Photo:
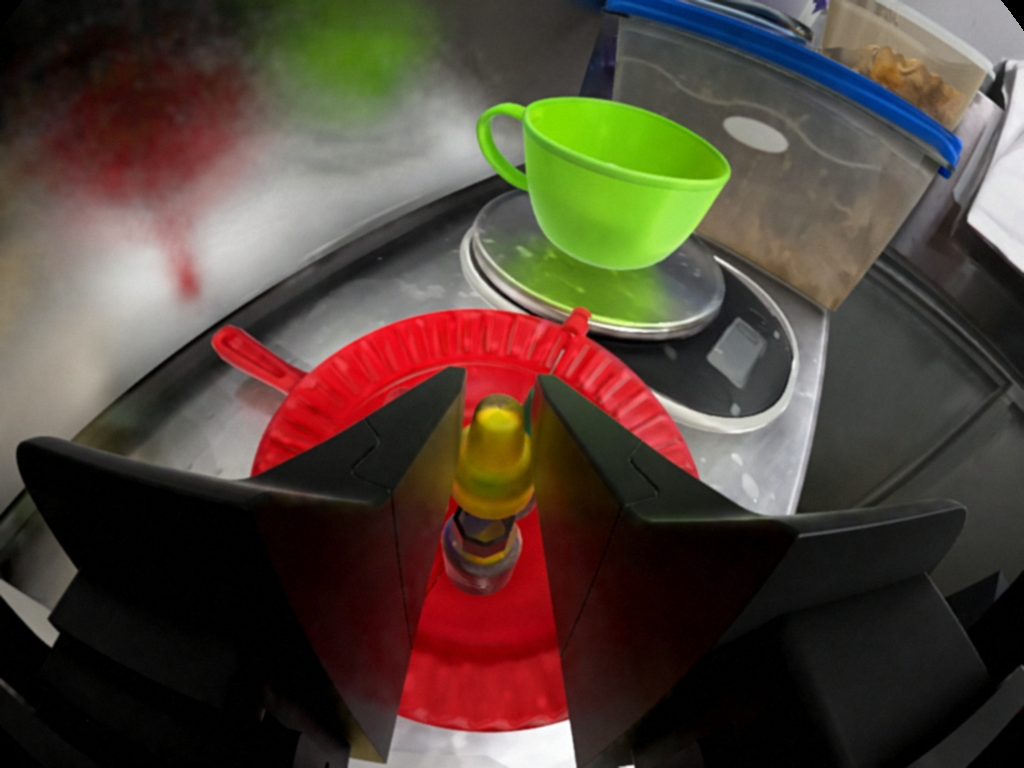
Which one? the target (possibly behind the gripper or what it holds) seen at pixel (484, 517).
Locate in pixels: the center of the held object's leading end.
(490,482)
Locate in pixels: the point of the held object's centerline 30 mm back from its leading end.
(500,413)
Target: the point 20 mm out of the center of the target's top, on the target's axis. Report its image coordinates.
(488,486)
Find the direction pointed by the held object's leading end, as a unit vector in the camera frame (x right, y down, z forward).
[-0.10, 0.63, 0.77]
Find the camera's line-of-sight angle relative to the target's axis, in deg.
21°
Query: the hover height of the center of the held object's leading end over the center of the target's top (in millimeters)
10.9 mm
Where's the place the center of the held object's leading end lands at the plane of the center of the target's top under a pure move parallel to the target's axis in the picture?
(488,499)
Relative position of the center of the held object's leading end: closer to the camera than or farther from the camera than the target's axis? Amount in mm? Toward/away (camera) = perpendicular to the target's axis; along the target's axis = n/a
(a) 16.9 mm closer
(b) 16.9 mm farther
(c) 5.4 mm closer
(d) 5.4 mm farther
d
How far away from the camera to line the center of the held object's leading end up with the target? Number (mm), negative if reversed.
-5.4
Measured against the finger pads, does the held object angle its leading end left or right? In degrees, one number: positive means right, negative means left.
0
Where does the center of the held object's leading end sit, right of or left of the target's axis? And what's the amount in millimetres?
Right, 0.4 mm
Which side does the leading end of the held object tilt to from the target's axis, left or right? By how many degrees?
0°
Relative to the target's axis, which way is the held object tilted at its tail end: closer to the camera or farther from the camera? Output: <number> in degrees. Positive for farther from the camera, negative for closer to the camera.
0
